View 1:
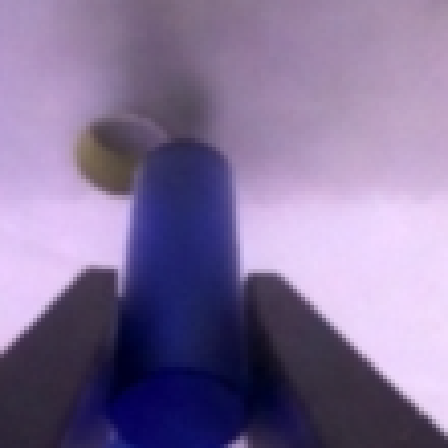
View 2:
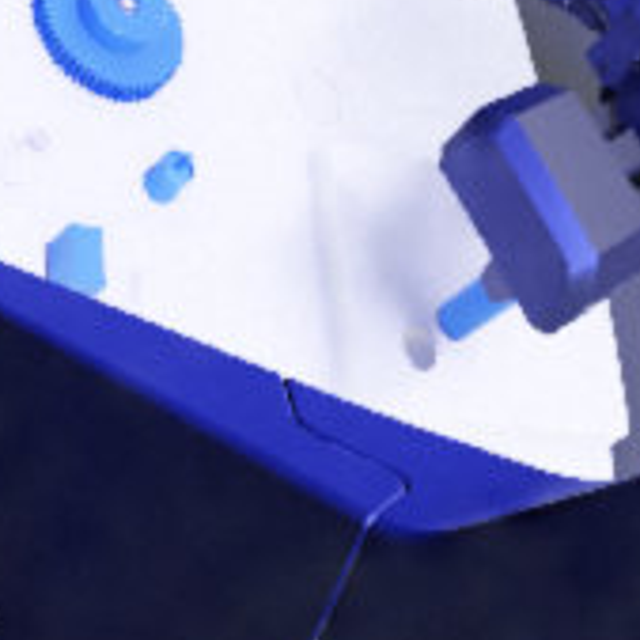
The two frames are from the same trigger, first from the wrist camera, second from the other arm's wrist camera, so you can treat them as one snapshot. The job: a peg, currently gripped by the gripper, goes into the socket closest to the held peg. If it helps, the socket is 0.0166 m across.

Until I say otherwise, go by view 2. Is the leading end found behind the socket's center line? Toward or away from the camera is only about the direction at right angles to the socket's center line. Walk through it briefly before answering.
View 2: leading end at (451, 321), socket at (420, 348)
View 1: leading end at (184, 181), socket at (123, 156)
Let g be the gap along the axis, d the offset away from view 2's camera, and s the offset downward in view 2
s ≈ -1.8 mm
In view 2 it looks 14.8 mm out along the axis: 0.74 g + 0.67 d = 14.8
In view 1 it looks 10.1 mm across the axis (right is positive): 0.99 d + 0.15 s = 10.1
Solving: g = 10.5 mm, d = 10.5 mm
Answer: yes
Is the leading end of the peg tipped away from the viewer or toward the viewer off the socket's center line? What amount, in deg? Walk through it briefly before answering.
If it were straight, the peg would be seen about 49° from end-on
It's seen about 48° from end-on
Its rear end leans 49 - 48 = 1° toward the viewer, so its leading end points away from the viewer
Answer: away, 1°
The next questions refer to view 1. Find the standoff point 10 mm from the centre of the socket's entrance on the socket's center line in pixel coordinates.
(119, 188)
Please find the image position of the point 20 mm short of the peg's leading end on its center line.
(182, 257)
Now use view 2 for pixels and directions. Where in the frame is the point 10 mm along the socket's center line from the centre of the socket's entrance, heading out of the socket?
(437, 337)
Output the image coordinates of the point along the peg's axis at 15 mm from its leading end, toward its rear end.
(477, 303)
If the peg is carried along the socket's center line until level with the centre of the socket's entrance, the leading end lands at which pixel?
(433, 333)
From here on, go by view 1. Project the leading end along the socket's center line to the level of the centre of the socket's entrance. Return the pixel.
(184, 147)
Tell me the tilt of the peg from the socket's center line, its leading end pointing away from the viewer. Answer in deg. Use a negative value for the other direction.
0
